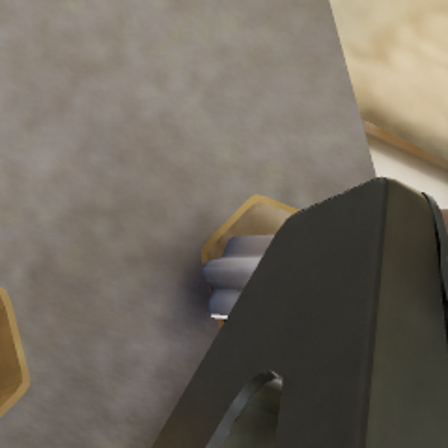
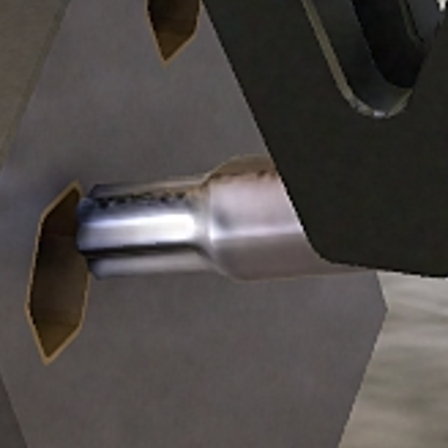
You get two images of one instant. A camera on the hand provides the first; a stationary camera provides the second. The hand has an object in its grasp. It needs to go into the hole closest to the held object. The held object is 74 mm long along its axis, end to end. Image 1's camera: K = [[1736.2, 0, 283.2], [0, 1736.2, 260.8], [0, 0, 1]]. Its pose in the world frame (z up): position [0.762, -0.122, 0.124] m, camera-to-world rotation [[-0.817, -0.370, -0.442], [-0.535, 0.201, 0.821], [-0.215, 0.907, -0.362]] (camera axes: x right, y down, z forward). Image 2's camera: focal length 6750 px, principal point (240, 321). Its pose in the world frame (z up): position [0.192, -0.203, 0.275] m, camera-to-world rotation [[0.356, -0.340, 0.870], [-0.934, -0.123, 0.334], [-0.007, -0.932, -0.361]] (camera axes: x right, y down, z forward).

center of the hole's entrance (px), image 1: (278, 279)
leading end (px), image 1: (238, 283)
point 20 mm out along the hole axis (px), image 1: (411, 231)
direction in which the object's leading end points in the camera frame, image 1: [-0.48, 0.01, 0.88]
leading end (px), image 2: (90, 232)
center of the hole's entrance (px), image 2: (61, 272)
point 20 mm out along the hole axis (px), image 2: (279, 300)
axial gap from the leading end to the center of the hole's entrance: 1.0 mm
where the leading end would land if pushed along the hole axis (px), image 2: (80, 231)
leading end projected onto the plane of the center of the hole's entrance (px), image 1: (232, 285)

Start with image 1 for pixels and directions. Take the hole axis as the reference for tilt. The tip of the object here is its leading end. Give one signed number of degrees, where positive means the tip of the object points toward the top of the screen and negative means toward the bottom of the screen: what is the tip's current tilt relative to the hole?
9

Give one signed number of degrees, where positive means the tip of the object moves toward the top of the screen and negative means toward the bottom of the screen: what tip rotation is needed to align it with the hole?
-9

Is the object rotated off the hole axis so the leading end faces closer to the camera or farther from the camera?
farther

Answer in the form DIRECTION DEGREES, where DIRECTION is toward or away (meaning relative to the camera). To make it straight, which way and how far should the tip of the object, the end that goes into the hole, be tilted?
toward 7

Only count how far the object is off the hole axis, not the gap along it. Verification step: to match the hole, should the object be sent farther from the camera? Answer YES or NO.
YES

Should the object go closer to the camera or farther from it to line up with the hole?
Farther

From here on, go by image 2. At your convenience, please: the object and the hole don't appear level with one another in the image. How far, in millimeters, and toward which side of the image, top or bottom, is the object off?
Toward the top, 3.7 mm

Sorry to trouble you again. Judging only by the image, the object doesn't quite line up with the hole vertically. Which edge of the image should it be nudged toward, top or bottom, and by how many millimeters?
Bottom, 3.7 mm
